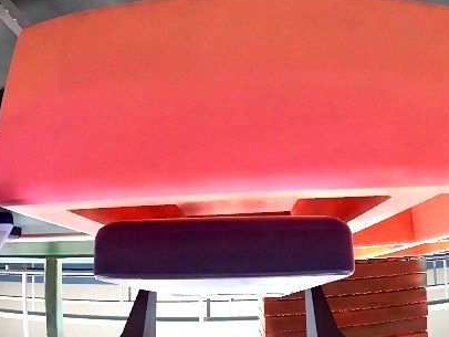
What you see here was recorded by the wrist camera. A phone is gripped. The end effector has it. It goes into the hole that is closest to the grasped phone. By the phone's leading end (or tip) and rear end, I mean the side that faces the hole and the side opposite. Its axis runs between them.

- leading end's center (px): (230, 257)
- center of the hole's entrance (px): (237, 240)
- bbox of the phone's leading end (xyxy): [99, 209, 345, 273]
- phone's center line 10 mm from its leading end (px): (230, 283)
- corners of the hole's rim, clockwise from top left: (66, 208), (395, 194), (297, 250), (182, 254)
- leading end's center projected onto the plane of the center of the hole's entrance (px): (229, 240)
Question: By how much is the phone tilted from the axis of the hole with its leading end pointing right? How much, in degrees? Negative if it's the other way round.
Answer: +1
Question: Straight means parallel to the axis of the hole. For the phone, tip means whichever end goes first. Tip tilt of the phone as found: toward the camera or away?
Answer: As found, the tip is tilted 4° away from the camera.
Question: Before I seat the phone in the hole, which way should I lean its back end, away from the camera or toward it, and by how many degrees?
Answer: Away from the camera, by 4 degrees.
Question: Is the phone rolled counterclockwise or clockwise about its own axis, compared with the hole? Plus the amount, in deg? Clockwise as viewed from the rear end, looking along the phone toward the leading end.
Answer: clockwise, 1°
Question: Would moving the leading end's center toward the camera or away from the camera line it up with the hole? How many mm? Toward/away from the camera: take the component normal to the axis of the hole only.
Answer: Hard to tell from this view: probably between 13.0 mm toward and 4.0 mm away. I'd look again from closer, or from another side.
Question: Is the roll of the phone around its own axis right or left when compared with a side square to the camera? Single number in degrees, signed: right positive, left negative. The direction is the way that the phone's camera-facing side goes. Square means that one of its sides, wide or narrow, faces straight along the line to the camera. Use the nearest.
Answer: -2
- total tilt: 5°
